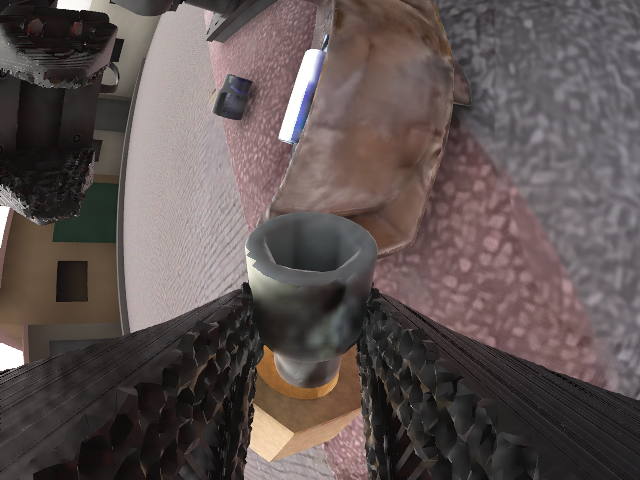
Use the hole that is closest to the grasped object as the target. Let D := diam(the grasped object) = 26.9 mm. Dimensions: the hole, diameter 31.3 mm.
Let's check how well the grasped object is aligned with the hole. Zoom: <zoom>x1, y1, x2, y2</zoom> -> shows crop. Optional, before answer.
<zoom>110, 90, 500, 480</zoom>
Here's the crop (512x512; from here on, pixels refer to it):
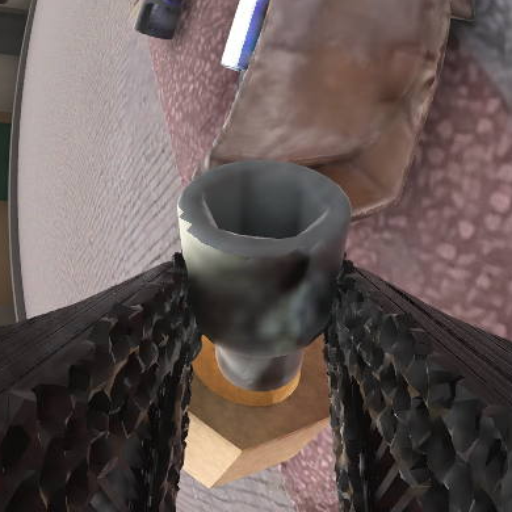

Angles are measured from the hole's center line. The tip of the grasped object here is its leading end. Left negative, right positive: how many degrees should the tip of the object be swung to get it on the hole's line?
-16°

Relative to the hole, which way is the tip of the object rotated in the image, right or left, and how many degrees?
Right, 16 degrees

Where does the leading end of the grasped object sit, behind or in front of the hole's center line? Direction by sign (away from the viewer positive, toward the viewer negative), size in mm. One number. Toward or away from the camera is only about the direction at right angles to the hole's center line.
-8

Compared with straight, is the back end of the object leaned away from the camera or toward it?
Toward the camera

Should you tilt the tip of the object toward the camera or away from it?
toward

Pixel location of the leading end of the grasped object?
[259, 356]

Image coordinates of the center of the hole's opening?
[245, 354]

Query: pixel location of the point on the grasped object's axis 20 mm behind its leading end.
[261, 298]

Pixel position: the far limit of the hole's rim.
[265, 321]

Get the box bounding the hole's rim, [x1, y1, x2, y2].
[186, 311, 300, 406]

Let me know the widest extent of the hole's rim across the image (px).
120

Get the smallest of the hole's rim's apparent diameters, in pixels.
87

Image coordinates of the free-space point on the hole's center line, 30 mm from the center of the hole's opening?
[290, 272]

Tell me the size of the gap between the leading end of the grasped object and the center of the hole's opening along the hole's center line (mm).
11

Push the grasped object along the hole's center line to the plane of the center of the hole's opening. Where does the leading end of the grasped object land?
[244, 382]

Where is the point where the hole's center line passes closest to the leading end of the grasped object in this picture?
[260, 328]
